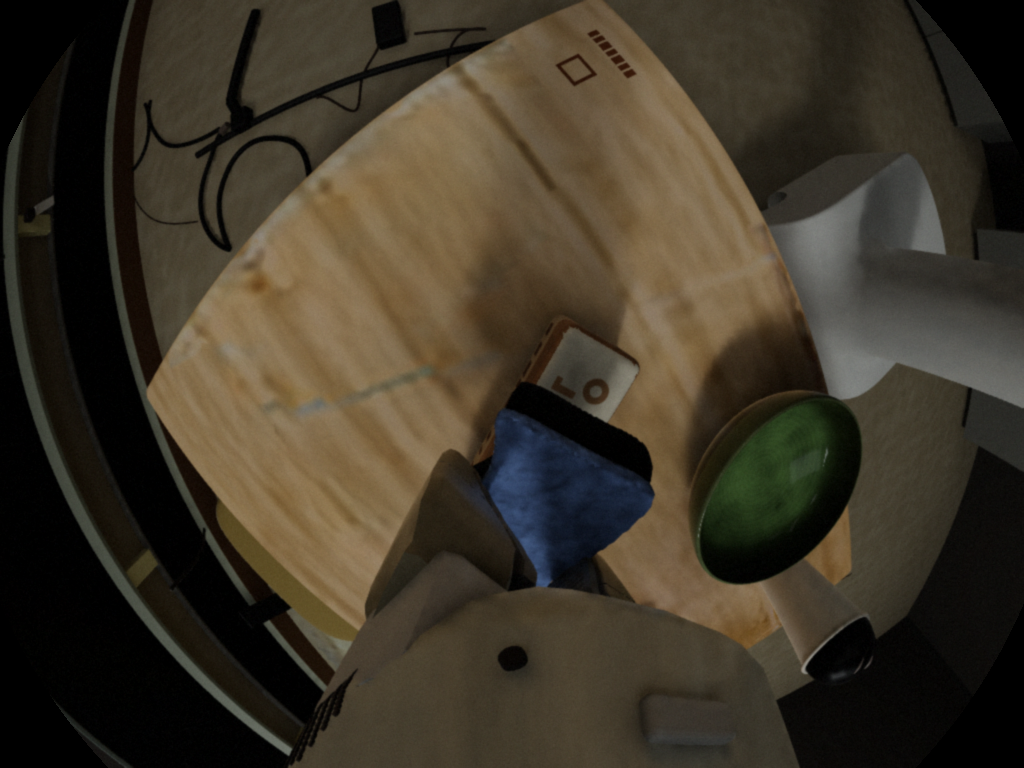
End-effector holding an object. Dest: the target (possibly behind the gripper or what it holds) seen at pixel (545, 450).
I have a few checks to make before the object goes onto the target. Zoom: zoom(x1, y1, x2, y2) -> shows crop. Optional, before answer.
zoom(380, 260, 760, 640)
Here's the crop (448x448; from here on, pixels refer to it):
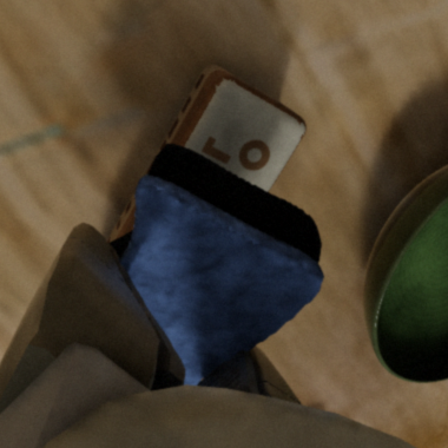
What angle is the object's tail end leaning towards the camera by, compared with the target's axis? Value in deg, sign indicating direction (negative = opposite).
-0.3
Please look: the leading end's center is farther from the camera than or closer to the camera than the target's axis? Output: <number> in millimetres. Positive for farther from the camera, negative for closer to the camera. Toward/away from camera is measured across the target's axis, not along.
-2.1
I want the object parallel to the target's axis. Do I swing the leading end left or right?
Left
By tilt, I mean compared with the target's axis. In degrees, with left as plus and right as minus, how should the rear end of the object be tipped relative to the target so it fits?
-16.5°
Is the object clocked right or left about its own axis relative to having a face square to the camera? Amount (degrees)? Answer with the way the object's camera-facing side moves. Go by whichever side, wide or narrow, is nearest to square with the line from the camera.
Right, 11.1 degrees
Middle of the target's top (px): (194, 224)
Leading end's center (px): (180, 263)
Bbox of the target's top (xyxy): [94, 81, 307, 335]
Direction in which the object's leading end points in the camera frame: [0.26, -0.33, 0.91]
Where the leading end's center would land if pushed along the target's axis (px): (176, 224)
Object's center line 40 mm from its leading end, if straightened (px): (187, 317)
